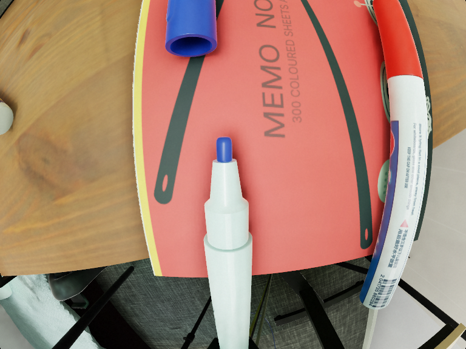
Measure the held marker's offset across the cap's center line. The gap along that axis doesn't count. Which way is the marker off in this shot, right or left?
It's off to the right.

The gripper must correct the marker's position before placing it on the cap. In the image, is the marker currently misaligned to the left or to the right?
To the right

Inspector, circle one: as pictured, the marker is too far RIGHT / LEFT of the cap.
Right

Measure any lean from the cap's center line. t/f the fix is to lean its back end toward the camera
true

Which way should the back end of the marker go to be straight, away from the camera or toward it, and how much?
Toward the camera, 7 degrees.

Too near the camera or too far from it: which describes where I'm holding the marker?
Too near the camera.

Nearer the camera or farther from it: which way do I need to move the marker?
Farther from it.
